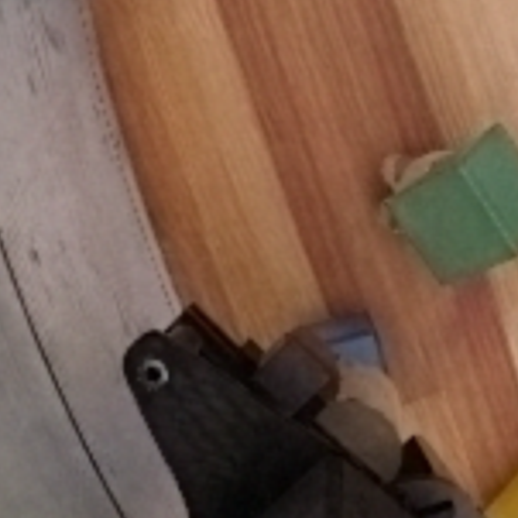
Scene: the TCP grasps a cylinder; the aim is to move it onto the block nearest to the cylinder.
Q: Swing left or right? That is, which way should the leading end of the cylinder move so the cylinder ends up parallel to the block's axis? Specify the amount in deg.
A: Left, 7.7 degrees

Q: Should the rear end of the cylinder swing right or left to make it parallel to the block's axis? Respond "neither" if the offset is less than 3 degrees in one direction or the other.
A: Right

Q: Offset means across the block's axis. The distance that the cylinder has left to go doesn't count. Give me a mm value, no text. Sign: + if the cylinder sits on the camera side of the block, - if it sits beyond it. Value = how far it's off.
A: 3.8

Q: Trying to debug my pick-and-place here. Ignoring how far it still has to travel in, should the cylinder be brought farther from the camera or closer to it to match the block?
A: Farther
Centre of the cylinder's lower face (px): (348, 407)
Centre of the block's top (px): (345, 382)
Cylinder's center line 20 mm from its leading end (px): (343, 437)
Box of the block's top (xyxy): [289, 328, 398, 433]
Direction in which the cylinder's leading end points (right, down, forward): [0.00, -0.16, 0.99]

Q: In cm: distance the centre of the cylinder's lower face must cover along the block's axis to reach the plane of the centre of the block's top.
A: Unclear at this size: probably 2.80 to 5.10 cm. A closer look would help.
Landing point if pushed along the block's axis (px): (340, 372)
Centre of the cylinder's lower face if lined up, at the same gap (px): (353, 419)
